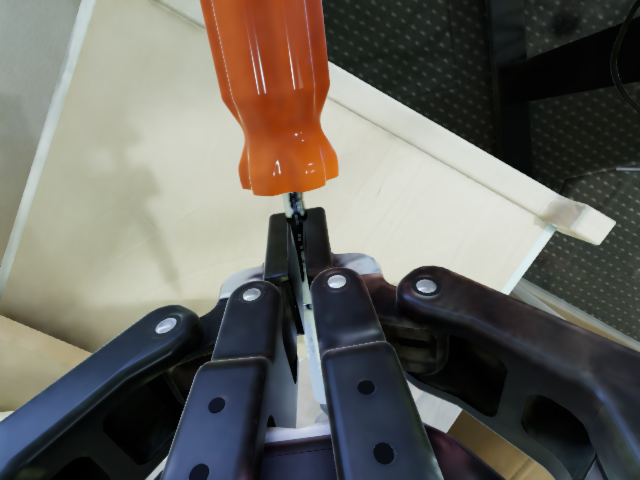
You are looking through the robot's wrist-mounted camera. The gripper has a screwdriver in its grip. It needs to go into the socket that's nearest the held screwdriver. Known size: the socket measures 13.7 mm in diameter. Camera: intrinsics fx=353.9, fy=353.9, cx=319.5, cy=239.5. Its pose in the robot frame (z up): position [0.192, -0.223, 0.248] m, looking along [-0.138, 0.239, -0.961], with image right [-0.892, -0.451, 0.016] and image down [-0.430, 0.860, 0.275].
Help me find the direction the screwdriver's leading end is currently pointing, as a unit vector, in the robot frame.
[-0.55, 0.82, -0.17]
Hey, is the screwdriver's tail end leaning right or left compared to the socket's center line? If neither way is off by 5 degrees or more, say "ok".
ok
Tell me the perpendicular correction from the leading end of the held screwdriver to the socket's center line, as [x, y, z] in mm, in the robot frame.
[0.0, 0.0, -1.0]
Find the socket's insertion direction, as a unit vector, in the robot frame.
[-0.58, 0.82, 0.00]
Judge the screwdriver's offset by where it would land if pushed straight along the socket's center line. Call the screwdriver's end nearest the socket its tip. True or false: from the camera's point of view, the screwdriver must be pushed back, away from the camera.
True
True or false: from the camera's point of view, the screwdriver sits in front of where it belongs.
True
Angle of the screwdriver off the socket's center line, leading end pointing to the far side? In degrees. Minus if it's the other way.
10
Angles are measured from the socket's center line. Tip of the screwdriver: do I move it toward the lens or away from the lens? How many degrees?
Toward the lens, 10°
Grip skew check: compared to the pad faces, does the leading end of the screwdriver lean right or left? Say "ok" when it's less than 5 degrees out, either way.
ok
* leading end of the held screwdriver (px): (329, 415)
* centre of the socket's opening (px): (330, 421)
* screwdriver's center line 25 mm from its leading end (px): (322, 372)
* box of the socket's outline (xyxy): [314, 410, 345, 434]
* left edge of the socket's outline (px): (314, 424)
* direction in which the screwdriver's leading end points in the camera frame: [0.12, 0.89, 0.43]
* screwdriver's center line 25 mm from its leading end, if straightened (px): (320, 365)
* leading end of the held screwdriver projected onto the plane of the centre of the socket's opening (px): (330, 423)
